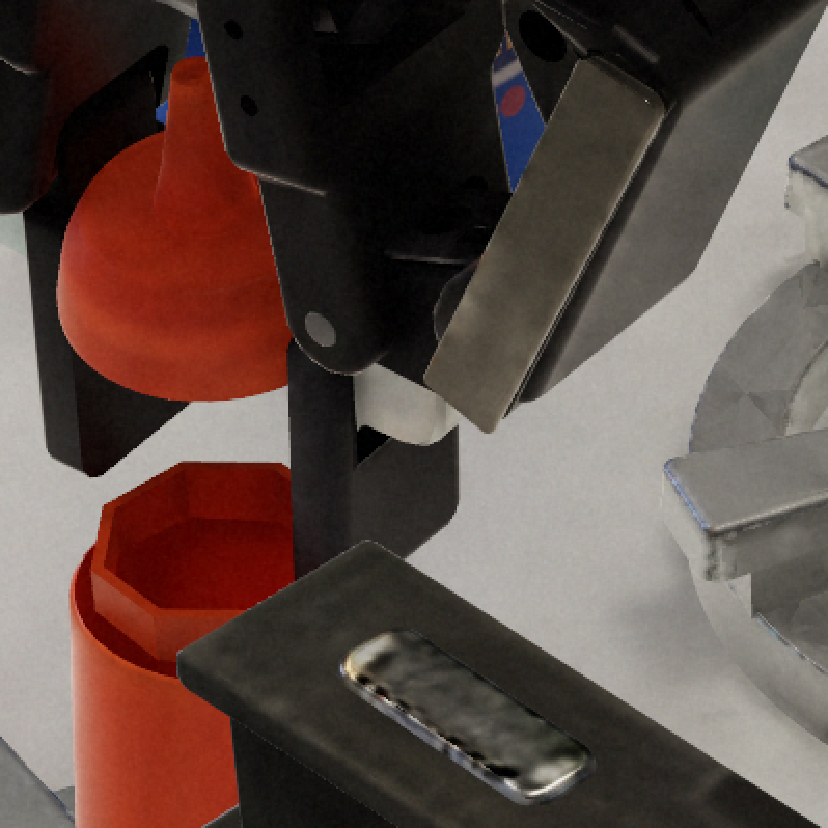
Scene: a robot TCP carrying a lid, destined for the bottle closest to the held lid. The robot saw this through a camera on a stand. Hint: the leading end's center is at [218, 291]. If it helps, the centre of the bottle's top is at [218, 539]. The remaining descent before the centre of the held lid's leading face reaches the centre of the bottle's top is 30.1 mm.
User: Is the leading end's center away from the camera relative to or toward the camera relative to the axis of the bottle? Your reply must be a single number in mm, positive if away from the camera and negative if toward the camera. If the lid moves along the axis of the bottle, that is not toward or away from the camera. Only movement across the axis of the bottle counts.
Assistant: 5.8

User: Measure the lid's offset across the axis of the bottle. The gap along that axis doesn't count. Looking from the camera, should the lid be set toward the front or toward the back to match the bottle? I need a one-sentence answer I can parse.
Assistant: It should be set toward the front.

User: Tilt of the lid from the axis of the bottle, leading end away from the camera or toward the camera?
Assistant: away

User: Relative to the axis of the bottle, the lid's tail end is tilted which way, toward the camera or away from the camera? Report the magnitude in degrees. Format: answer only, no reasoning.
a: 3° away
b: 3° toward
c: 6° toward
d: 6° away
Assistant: c

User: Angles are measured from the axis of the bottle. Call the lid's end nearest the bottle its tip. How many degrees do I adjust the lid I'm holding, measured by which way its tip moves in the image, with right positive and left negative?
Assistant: -3°

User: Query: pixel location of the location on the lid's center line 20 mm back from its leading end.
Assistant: [195, 157]

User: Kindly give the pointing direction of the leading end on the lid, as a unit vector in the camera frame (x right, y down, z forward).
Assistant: [0.11, 0.69, 0.72]

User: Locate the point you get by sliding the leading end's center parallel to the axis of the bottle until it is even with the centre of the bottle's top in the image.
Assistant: [239, 504]

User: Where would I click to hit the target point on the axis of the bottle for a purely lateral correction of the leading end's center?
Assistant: [197, 325]
